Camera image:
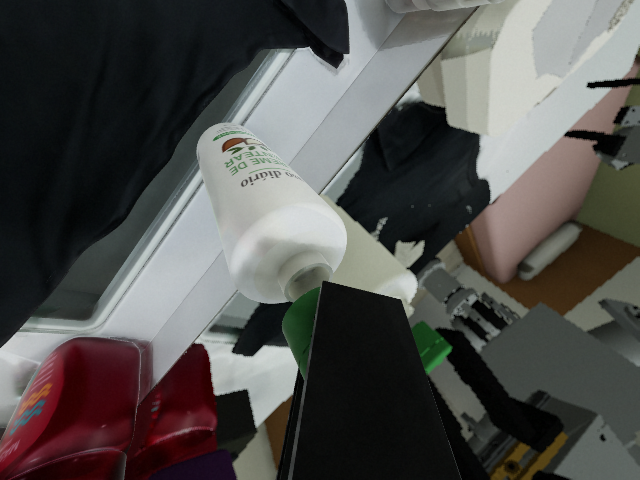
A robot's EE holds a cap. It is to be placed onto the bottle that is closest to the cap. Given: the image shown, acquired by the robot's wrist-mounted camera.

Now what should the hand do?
Tilt the cap's back end 3° left and 4° to the far side, pivoting on its leading end. Shift the cap 4 mm right and 1 mm to the near side. Then guide it straight on.
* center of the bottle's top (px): (310, 284)
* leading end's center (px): (316, 312)
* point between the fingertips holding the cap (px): (343, 338)
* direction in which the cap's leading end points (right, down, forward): [-0.47, -0.50, 0.73]
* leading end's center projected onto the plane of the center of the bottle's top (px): (302, 289)
